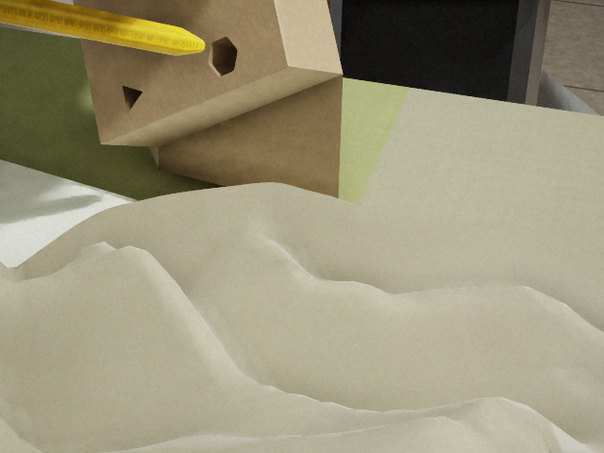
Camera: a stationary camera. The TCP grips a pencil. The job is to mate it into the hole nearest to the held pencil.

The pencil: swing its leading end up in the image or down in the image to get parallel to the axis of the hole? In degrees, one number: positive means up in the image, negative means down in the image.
2
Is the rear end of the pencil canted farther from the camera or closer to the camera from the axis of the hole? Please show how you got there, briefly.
Leading end at (202, 46)
50 mm back along its center line: (41, 14)
If it were straight, that would be at (68, 25)
The difference has a component of 32.9 px farther from the camera
At about 2.73 px/mm, that's 32.9 / 2.73 = 12.1 mm
Its rear end leans asin(12.1 / 50) = 14° that way, so its leading end points closer to the camera
Answer: Farther
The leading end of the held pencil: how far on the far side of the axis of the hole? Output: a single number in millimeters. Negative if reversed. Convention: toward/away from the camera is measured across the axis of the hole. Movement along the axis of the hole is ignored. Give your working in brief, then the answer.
Leading end at (202, 46), hole at (222, 56)
Gap along the axis ≈ 6.9 mm
Pushed straight in, it lands at (218, 48)
Its miss has a component of 5.1 px farther from the camera
Scale that way ≈ 2.68 px/mm
Offset = 5.1 / 2.68 = 1.9 mm
Answer: 1.9
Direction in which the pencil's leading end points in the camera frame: [0.76, 0.06, 0.65]
